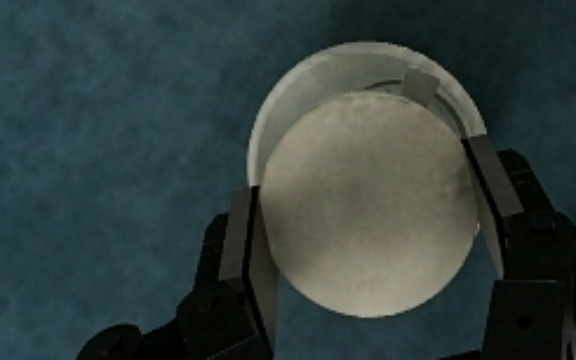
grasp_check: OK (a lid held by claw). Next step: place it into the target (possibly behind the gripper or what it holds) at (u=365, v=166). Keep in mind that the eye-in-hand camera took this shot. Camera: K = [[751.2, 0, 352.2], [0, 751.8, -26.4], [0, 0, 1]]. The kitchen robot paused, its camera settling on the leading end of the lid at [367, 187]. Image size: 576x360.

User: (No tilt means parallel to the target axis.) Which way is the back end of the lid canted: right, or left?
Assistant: It's canted right.

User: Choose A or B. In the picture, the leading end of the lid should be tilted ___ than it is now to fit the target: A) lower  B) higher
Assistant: A

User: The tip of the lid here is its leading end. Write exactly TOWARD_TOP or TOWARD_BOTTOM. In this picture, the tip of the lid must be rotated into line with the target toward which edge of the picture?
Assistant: TOWARD_BOTTOM

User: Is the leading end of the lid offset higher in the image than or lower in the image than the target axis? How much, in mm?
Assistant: lower, 3.0 mm

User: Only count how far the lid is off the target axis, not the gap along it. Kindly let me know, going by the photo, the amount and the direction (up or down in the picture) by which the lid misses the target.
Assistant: Down, 3.0 mm

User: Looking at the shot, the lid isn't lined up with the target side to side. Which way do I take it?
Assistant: Left

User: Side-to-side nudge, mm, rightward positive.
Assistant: -3.4 mm

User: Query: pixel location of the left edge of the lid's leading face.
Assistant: [269, 188]

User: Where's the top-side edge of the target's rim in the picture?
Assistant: [365, 51]

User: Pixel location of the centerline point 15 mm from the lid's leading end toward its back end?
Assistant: [368, 201]

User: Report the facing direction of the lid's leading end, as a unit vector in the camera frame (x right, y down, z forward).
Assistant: [0.01, 0.05, 1.00]

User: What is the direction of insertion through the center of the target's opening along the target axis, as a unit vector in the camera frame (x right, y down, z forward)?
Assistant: [0.17, 0.12, 0.98]

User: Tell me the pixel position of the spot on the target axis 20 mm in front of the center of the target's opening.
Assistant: [353, 176]

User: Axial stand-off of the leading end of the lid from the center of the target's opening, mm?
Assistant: Hard to tell from nearly end-on: about 0 to 20 mm. A side view would settle it.

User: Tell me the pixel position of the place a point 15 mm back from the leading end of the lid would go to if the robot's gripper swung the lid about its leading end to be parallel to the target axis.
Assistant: [358, 196]

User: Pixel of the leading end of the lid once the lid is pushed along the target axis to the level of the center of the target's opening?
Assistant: [377, 177]

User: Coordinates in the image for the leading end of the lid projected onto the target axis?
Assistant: [355, 175]

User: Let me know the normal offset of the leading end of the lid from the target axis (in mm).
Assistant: 4.6 mm
